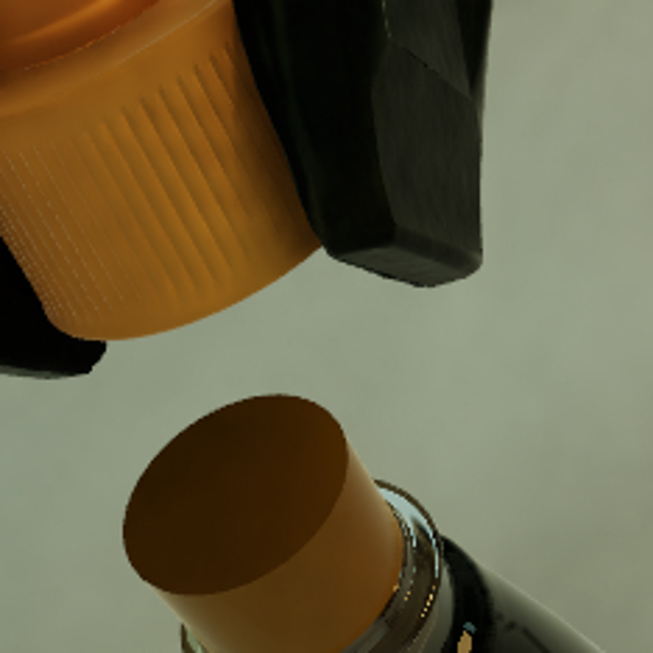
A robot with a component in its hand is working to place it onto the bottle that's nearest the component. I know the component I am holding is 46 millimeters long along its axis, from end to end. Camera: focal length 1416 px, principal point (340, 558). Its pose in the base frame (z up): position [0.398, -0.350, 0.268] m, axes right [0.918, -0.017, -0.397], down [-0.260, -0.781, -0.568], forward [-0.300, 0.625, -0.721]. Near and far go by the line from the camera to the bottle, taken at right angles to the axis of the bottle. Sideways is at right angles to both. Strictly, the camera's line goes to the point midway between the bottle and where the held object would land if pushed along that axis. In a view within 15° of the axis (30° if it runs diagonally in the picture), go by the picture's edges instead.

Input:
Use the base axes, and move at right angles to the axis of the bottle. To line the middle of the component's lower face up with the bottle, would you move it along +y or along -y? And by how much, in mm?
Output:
2.7 mm -y
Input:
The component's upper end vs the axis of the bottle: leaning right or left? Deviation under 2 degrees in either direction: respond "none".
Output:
Right
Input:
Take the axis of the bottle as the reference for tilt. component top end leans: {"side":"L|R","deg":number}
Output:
{"side":"R","deg":3.9}
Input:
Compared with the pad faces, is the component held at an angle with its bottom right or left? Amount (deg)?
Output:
0.8 degrees right
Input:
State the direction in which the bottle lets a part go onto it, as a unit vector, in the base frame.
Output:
[0.00, 0.00, -1.00]
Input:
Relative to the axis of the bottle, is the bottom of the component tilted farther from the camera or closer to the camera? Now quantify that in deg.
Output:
9.2 degrees closer
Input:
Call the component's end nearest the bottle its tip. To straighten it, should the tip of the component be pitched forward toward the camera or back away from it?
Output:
The tip should be pitched back away from the camera.
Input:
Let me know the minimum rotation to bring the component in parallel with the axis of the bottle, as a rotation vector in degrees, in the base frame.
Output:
[10, 0, 0]
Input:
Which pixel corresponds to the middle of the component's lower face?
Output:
(211, 226)
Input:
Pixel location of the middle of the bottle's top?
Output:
(233, 490)
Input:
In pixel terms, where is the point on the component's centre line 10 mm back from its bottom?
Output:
(155, 123)
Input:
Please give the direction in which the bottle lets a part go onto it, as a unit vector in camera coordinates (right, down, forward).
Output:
[0.40, 0.57, 0.72]
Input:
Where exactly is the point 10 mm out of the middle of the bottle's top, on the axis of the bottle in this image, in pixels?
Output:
(186, 428)
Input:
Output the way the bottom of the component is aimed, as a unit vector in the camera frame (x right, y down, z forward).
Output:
[0.40, 0.69, 0.60]
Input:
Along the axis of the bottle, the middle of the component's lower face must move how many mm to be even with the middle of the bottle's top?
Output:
28.5 mm
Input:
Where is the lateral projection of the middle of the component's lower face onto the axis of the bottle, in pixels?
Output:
(84, 292)
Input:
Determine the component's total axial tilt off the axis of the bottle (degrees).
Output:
10.0
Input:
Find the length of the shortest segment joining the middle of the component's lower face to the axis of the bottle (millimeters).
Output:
12.5
